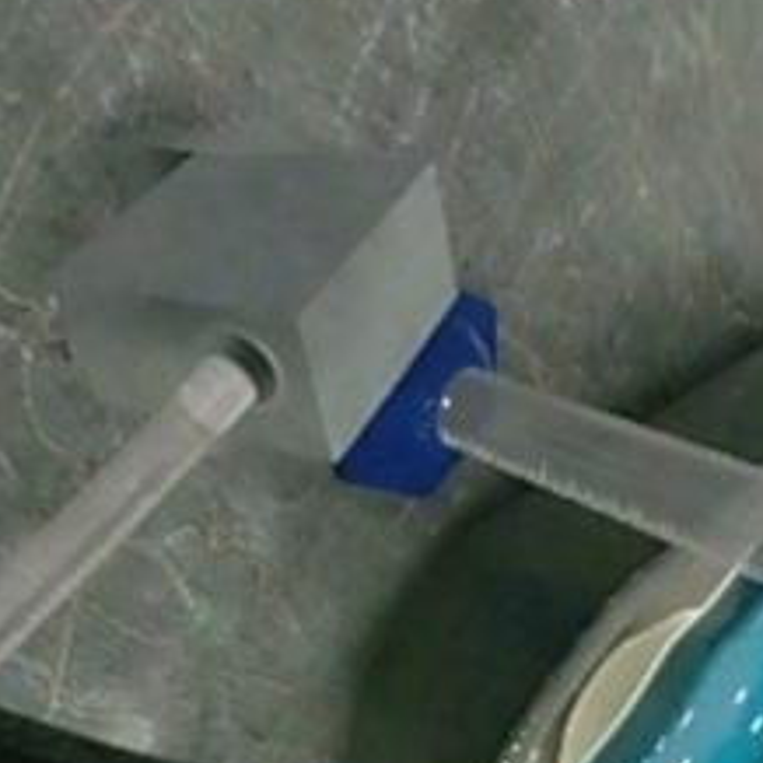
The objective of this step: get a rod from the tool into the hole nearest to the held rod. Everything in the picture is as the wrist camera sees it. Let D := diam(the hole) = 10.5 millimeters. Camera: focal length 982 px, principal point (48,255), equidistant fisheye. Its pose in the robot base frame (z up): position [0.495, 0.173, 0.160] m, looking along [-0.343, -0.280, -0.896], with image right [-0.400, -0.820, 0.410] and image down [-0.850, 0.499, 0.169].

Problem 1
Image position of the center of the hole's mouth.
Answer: (239,368)

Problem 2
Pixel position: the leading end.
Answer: (231,378)

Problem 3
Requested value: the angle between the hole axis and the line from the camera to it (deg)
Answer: 54°

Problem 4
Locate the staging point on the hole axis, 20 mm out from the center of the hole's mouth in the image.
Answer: (134,480)

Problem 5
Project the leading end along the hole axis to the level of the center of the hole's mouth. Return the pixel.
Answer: (238,370)

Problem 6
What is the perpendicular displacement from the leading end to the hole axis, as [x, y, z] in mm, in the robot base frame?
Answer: [0.4, -0.1, 0.2]

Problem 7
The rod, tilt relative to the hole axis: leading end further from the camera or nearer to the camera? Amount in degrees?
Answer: Nearer, 11°

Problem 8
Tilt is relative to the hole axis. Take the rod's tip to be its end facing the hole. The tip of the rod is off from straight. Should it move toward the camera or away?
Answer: away

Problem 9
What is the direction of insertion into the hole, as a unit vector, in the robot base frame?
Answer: [0.00, -0.95, -0.31]

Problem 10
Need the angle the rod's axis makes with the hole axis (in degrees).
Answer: 11°
